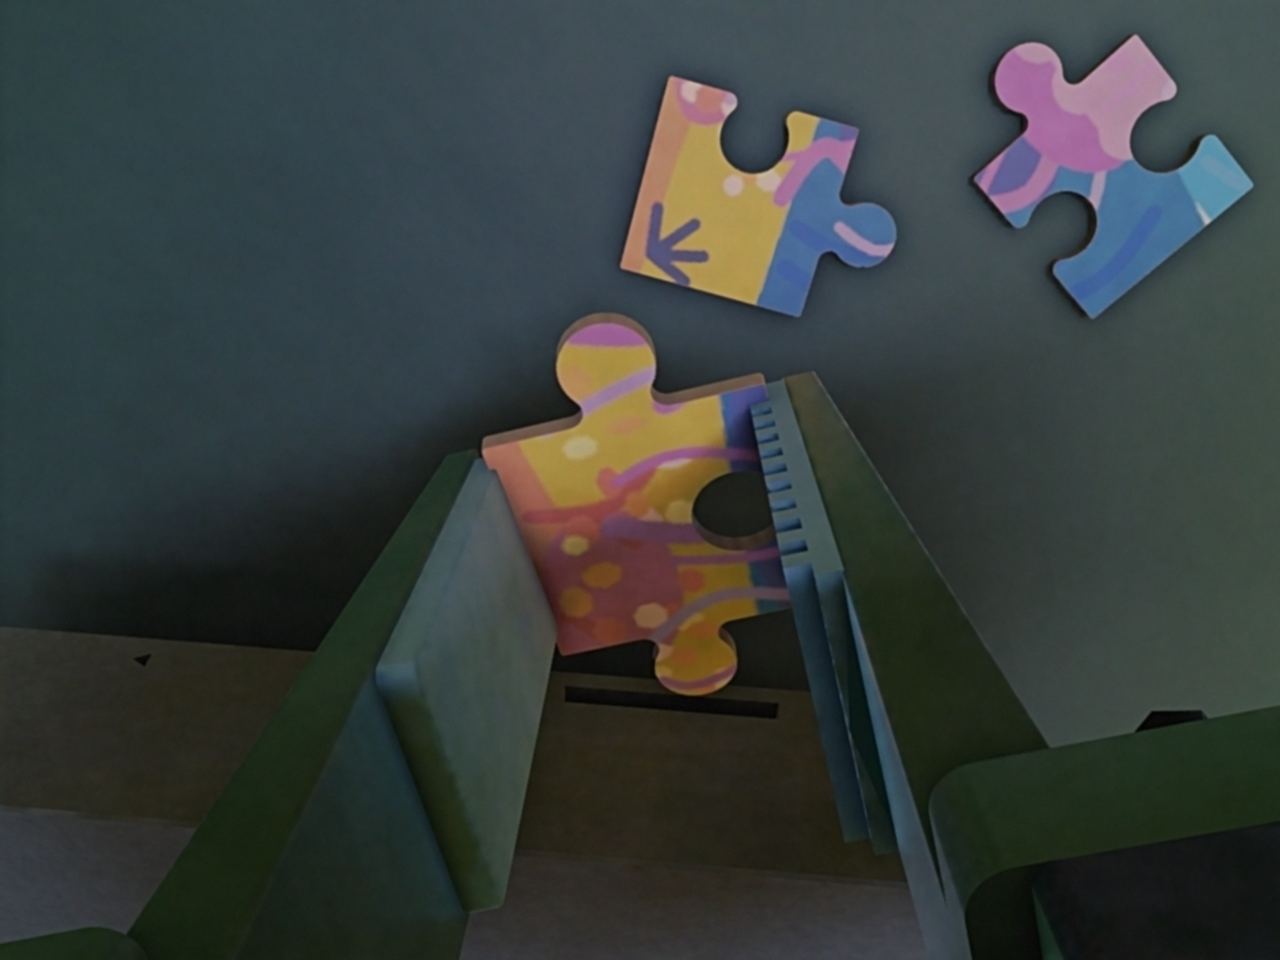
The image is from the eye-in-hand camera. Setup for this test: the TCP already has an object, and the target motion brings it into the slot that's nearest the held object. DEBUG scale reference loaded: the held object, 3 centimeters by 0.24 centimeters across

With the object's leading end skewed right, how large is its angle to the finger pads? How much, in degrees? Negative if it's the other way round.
0
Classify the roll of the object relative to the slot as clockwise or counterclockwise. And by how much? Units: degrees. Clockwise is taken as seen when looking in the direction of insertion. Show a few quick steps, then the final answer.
Across its leading end, its midline runs from (675, 693) to (732, 681)
Matched to the slot, that would run from (675, 691) to (732, 684)
So it's rolled about 6° counterclockwise
Final answer: Counterclockwise, 6 degrees
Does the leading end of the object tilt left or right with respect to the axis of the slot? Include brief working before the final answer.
Leading end at (703, 687)
50 mm back along its center line: (596, 331)
If it were straight, that would be at (744, 327)
The difference has a component of 147.8 px left
At about 10.31 px/mm, that's 147.8 / 10.31 = 14.3 mm
Its back end leans asin(14.3 / 50) = 17° that way, so its leading end points right
Final answer: Right
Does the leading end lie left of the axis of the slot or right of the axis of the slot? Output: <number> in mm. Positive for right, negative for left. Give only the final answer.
4.1
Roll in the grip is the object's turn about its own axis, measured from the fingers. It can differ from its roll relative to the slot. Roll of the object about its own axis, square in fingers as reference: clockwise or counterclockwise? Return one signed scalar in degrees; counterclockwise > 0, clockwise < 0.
0
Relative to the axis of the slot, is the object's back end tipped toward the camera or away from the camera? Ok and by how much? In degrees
0 degrees
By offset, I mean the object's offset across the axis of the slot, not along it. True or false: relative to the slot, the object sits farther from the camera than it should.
False
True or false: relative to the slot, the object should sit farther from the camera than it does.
True
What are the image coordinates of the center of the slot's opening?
(671, 702)
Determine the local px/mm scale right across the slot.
7.1
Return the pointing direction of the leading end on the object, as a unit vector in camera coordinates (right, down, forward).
[0.24, 0.80, 0.55]
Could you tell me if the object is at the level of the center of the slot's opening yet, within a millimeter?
No
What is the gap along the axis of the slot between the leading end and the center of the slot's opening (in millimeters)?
18.2 mm
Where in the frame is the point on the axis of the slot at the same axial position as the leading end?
(679, 608)
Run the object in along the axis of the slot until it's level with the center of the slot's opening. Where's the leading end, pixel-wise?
(693, 782)
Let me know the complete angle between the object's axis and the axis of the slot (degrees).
17 degrees
